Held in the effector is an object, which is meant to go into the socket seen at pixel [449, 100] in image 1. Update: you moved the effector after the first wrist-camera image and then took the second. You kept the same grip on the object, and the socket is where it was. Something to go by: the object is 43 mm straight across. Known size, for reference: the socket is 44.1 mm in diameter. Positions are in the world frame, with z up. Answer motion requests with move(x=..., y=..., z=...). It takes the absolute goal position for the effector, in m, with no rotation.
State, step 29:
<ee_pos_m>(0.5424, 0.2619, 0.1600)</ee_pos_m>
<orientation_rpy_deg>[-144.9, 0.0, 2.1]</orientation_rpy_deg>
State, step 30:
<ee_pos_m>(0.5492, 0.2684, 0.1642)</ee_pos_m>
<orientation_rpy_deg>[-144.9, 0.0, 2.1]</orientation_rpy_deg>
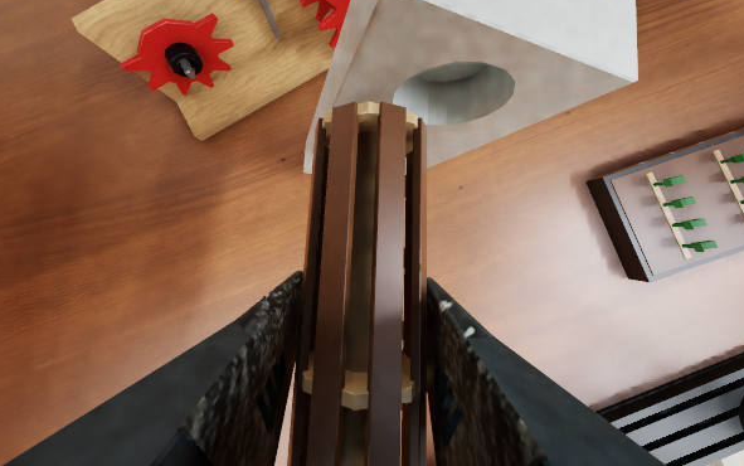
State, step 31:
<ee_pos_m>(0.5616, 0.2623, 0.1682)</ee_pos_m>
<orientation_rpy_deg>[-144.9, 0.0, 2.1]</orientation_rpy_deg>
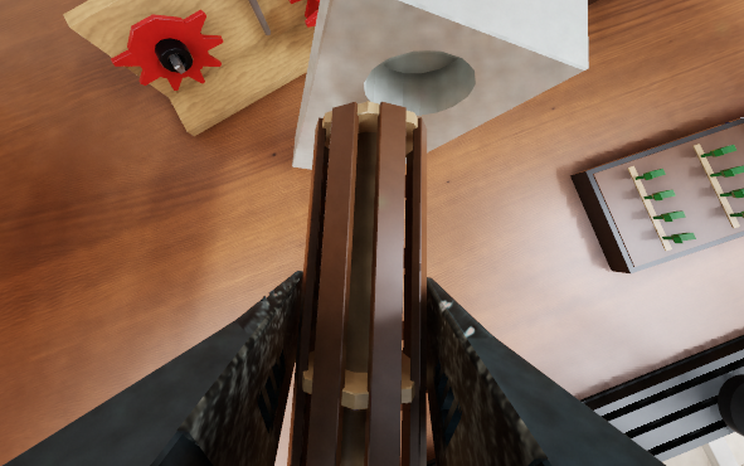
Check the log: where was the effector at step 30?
(0.5492, 0.2684, 0.1642)
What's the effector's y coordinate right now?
0.2623
